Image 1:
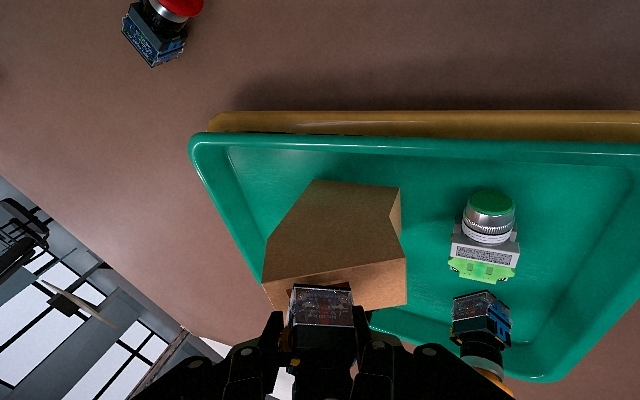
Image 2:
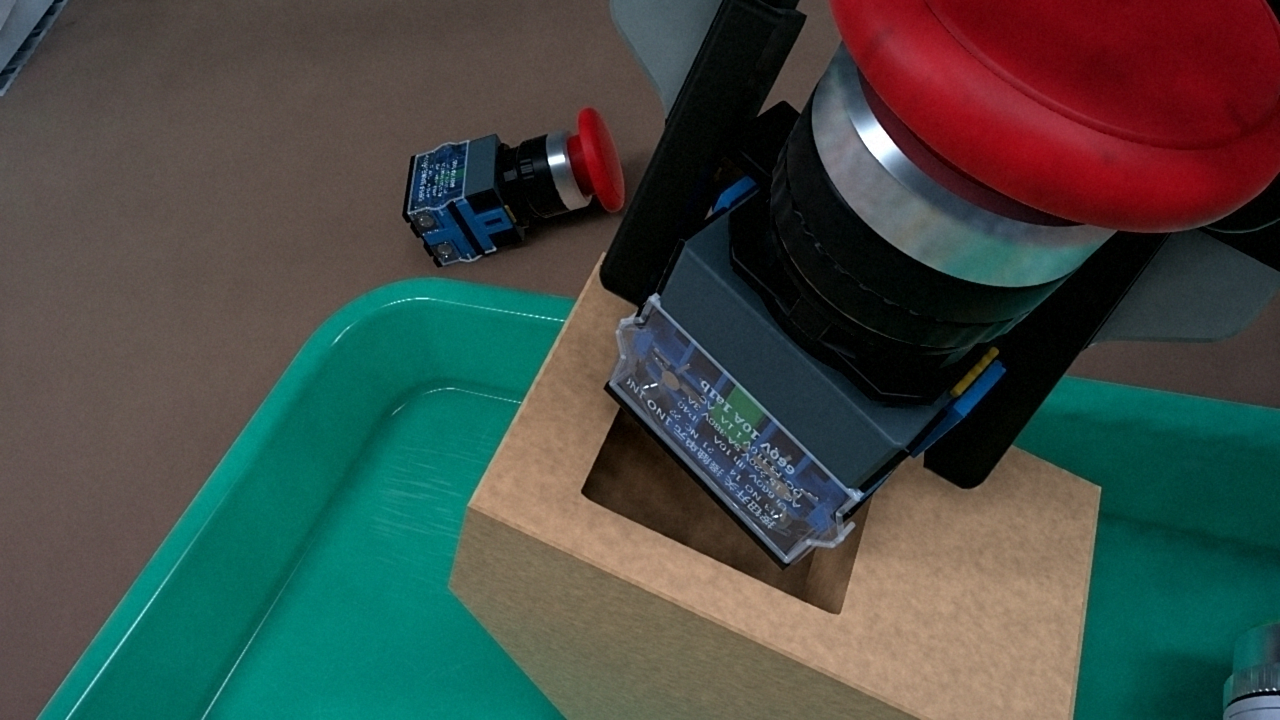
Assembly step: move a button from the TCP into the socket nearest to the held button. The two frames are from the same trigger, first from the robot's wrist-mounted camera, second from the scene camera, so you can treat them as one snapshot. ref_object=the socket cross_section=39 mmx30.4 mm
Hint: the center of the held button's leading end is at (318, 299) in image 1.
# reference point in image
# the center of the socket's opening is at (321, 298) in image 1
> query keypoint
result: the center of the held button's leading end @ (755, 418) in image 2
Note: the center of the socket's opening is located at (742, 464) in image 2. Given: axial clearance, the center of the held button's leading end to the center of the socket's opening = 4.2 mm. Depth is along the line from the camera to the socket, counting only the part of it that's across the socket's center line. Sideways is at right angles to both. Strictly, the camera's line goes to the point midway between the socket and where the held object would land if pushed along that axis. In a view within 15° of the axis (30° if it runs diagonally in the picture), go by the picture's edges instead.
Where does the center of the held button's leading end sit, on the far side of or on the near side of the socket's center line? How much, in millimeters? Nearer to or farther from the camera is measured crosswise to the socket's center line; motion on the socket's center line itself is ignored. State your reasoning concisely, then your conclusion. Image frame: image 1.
Image 1: leading end at (318, 299), socket at (321, 298)
Image 2: leading end at (755, 418), socket at (742, 464)
Let g be the gap along the axis, d the offset away from image 1's camera, and s the offset to the right in image 1
s ≈ -2.1 mm
In image 1 it looks 0.6 mm out along the axis: 0.83 g + 0.56 d = 0.6
In image 2 it looks 6.2 mm out along the axis: 0.51 g - 0.85 d + 0.11 s = 6.2
Solving: g = 4.1 mm, d = -5.1 mm
Final answer: near side, 5.1 mm
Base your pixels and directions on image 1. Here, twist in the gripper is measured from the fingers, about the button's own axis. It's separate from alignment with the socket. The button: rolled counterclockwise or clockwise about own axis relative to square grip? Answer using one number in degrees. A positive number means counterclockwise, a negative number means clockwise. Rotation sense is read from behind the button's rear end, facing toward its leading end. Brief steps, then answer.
Across its leading end, its midline runs from (290, 297) to (344, 301)
Square in the fingers, that would run from (290, 302) to (345, 297)
So it's rolled about 16° clockwise
Final answer: -16
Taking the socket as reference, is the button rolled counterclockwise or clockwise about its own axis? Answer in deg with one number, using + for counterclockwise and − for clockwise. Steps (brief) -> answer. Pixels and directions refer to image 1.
Across its leading end, its midline runs from (290, 297) to (344, 301)
Matched to the socket, that would run from (290, 304) to (345, 295)
So it's rolled about 23° clockwise
Final answer: -23
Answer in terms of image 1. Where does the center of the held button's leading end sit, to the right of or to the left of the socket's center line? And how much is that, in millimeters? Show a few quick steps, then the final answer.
Leading end at (318, 299), socket at (321, 298)
Gap along the axis ≈ 4.2 mm
Pushed straight in, it lands at (317, 293)
Its miss has a component of 3.3 px left
Scale that way ≈ 1.57 px/mm
Offset = 3.3 / 1.57 = 2.1 mm
Final answer: left, 2.1 mm
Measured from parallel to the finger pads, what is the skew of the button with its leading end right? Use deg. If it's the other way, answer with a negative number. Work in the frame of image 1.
-3
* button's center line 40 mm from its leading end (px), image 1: (322, 370)
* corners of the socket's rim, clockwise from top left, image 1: (285, 289), (348, 278), (354, 306), (297, 316)
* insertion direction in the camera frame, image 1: [-0.06, -0.58, 0.81]
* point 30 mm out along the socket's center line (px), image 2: (825, 364)
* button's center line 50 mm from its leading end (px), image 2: (924, 200)
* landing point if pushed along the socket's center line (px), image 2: (746, 430)
